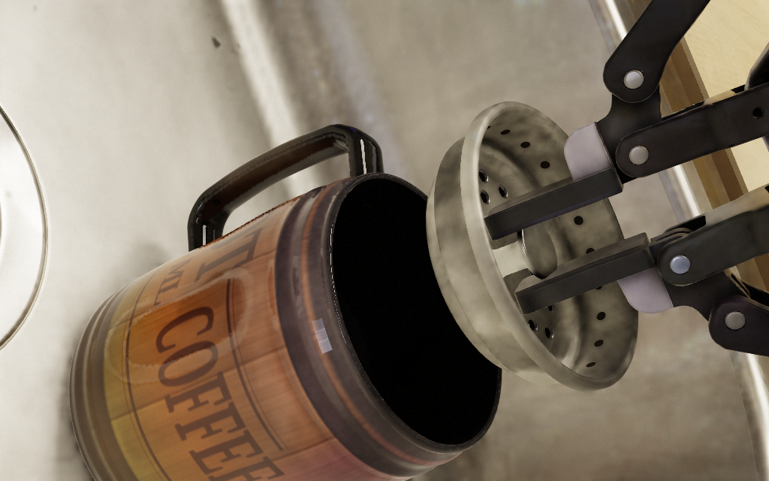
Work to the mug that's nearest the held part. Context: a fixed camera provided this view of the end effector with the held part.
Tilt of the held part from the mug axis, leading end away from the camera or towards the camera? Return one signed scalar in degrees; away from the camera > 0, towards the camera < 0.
4
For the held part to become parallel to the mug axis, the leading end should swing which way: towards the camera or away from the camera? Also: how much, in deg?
Towards, 4°
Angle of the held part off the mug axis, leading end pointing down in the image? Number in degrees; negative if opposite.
-1
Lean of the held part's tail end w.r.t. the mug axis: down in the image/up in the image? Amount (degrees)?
Down, 1°
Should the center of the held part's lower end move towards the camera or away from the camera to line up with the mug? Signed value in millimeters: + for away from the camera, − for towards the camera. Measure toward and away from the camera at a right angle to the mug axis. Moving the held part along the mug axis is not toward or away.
-5.5
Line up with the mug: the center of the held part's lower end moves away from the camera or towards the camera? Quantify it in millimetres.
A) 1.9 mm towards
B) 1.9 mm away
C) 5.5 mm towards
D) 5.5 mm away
C
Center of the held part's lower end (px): x=491, y=266
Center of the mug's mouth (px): x=423, y=306
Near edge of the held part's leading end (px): x=435, y=289
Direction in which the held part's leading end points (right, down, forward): [-0.76, 0.32, 0.56]
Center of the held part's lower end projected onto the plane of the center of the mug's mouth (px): x=427, y=293
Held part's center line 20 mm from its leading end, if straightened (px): x=552, y=241
